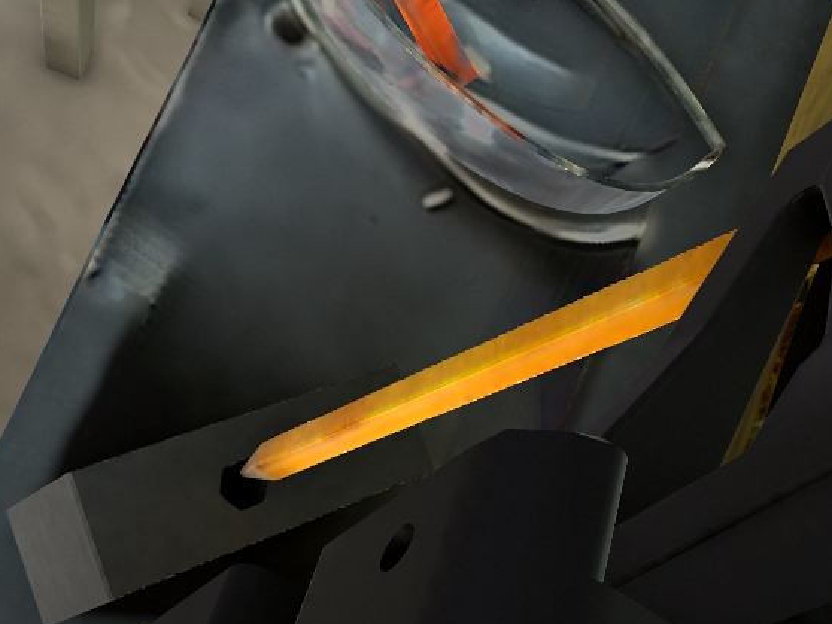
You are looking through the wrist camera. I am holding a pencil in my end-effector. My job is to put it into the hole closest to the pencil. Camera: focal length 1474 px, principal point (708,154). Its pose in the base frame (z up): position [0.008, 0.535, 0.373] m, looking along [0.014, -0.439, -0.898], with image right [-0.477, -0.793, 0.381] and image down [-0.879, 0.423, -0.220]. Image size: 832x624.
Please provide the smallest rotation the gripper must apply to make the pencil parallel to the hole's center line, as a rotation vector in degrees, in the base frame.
[1, 1, 0]

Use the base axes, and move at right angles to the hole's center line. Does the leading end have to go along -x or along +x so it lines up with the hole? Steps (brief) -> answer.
Move down in the image ≈ 2.0 mm, along [-1.00, 0.06, 0.02]
Move farther from the camera ≈ 0.4 mm, along [-0.07, -0.94, -0.33]
x: 2.0 × -1.0 + 0.4 × -0.07 = -2.0 mm
Answer: -x

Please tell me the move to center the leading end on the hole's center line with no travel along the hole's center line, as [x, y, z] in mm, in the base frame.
[-2.0, -0.2, -0.1]

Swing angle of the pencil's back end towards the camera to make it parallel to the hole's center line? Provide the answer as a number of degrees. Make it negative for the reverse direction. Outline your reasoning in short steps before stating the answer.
If it were straight, the pencil would be seen about 25° from end-on
It's seen about 24° from end-on
Its back end leans 25 - 24 = 1° closer to the camera, so its leading end points farther from the camera
Answer: -1

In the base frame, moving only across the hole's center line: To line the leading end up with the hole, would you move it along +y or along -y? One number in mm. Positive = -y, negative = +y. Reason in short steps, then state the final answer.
Move down in the image ≈ 2.0 mm, along [-1.00, 0.06, 0.02]
Move farther from the camera ≈ 0.4 mm, along [-0.07, -0.94, -0.33]
y: 2.0 × 0.06 + 0.4 × -0.94 = -0.3 mm
Answer: 0.3
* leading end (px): (241,473)
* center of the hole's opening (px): (244,483)
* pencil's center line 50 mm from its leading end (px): (359,423)
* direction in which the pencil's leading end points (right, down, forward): [-0.62, 0.32, 0.71]
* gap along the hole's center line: 1.8 mm
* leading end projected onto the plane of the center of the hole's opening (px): (238,475)
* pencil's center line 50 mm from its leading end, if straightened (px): (359,416)
